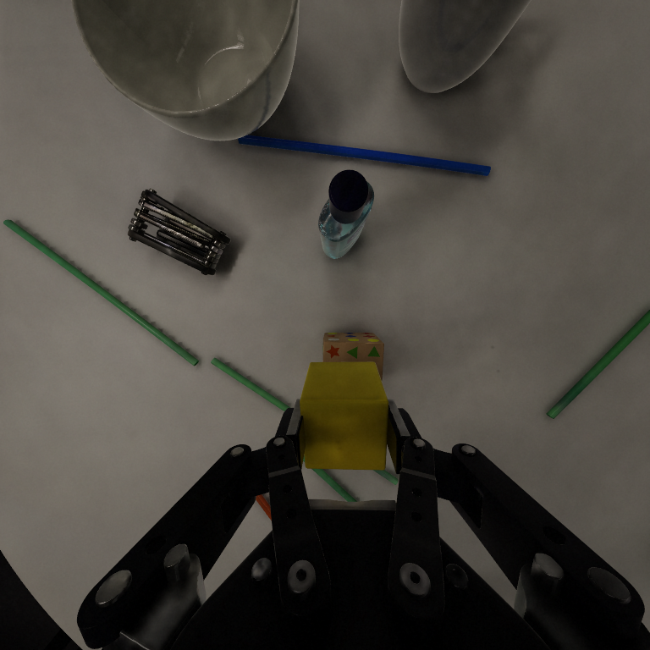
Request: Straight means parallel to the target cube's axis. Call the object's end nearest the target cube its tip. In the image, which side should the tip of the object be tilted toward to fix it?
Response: Left
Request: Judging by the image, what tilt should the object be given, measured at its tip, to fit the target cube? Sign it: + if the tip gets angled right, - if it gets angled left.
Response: -2.5°
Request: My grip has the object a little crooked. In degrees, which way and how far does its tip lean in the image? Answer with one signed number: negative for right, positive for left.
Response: -2.5°
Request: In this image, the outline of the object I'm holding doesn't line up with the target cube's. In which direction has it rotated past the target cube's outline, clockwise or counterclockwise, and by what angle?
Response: Counterclockwise, 3.0°.
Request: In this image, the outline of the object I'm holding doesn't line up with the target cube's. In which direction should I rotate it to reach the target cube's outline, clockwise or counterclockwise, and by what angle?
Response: Clockwise, 3.0°.
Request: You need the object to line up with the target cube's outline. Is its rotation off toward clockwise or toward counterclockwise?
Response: It's off toward counterclockwise.
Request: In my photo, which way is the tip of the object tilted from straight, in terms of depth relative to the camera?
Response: Toward the camera
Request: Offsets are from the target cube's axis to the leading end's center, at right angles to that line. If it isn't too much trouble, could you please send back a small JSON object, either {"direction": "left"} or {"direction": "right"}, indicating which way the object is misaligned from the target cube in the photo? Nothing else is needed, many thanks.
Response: {"direction": "left"}
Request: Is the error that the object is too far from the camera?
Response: Yes
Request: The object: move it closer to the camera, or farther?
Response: Closer
